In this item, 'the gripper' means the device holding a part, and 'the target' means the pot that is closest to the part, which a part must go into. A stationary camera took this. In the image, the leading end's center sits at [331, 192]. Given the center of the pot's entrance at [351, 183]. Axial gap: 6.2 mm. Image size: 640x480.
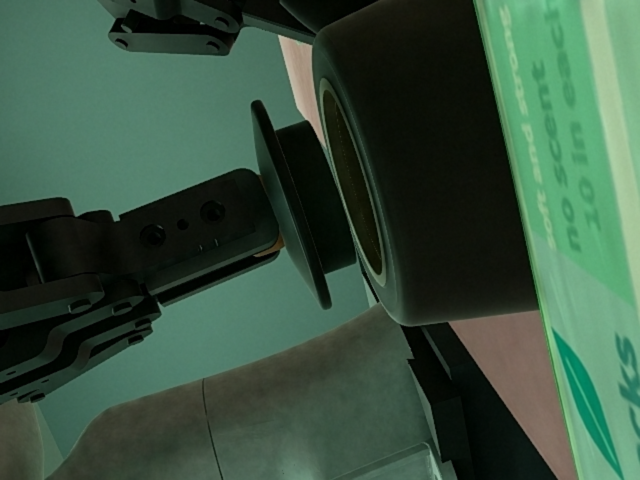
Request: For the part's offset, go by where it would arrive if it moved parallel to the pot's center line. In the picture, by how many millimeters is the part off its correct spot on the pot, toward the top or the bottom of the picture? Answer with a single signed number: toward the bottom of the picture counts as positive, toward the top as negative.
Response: +1 mm
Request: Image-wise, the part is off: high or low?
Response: Low
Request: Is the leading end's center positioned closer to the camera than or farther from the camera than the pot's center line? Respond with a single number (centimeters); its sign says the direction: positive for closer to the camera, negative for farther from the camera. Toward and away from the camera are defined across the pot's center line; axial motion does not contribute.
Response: 0.2
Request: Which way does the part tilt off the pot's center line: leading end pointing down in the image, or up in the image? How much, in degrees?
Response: up, 3°
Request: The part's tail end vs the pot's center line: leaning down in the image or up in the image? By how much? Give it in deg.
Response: down, 3°
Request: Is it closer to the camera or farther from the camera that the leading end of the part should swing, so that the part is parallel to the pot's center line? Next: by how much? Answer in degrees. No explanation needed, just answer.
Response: farther, 1°
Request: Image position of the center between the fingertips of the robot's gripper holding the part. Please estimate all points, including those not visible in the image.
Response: [243, 221]
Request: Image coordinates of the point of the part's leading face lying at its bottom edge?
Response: [355, 263]
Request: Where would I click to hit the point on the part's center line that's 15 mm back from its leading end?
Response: [280, 209]
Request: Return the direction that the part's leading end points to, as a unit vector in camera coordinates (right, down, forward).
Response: [0.94, -0.33, 0.05]
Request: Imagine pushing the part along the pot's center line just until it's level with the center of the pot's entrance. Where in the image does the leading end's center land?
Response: [352, 185]
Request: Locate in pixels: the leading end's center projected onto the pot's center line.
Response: [330, 189]
